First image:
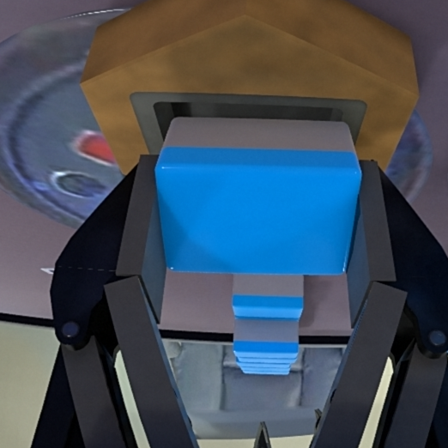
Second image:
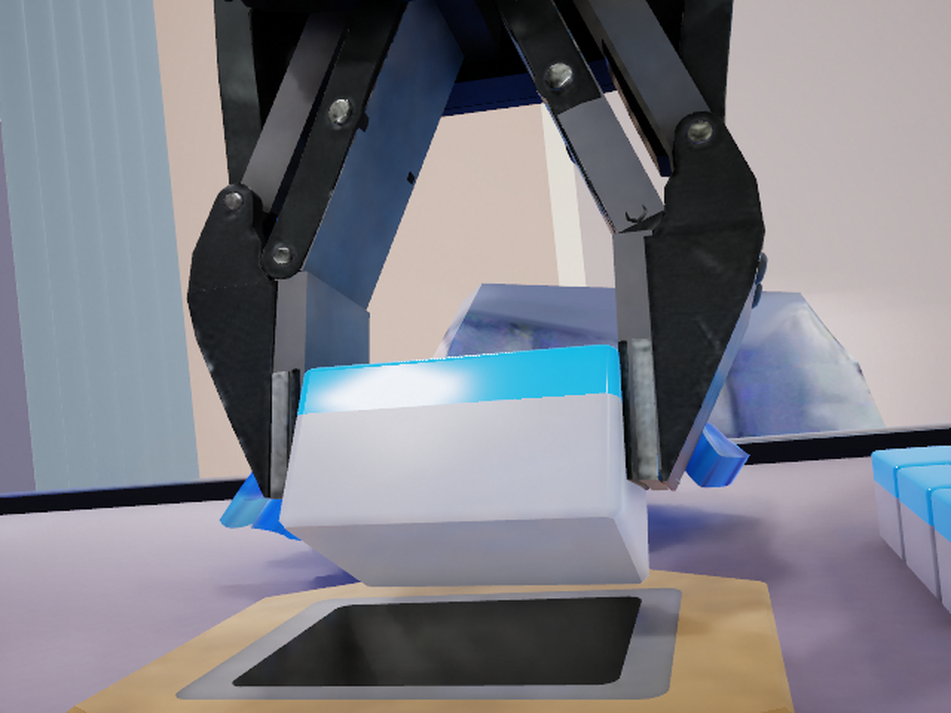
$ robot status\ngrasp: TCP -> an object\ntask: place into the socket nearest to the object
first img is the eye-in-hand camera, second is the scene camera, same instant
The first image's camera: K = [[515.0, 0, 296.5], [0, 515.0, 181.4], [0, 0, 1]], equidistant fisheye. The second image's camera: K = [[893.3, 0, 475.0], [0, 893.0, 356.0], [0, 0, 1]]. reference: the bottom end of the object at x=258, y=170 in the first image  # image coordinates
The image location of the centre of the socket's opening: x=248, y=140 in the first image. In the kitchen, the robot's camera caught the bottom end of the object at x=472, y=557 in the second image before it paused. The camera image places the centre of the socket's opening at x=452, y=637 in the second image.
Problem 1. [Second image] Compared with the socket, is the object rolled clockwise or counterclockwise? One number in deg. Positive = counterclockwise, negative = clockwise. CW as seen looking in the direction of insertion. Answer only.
0
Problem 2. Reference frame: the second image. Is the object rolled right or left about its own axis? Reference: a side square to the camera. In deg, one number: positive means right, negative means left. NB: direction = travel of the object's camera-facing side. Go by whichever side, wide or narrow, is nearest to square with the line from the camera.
-17
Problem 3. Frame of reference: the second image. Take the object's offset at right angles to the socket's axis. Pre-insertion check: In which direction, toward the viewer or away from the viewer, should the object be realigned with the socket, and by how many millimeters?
Toward the viewer, 1.1 mm
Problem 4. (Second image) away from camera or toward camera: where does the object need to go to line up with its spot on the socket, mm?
toward camera, 1.1 mm
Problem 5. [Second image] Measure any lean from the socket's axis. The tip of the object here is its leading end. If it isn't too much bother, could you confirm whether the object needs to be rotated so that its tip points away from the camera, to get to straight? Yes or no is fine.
Yes
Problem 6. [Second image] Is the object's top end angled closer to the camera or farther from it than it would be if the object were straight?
It's angled farther from the camera.
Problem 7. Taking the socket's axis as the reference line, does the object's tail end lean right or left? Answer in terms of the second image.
Right
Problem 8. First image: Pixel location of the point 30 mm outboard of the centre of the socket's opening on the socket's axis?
x=242, y=229
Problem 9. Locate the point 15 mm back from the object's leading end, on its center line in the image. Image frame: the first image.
x=257, y=200
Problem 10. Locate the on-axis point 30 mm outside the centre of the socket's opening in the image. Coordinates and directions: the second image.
x=433, y=444
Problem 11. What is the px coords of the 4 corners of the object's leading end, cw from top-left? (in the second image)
x=271, y=524, x=620, y=513, x=651, y=585, x=364, y=588
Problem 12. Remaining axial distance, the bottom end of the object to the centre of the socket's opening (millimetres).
11.8 mm
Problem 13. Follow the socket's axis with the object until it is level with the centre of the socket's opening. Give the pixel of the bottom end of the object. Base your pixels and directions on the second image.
x=480, y=632
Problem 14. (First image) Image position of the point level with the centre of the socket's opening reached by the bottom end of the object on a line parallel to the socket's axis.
x=260, y=137
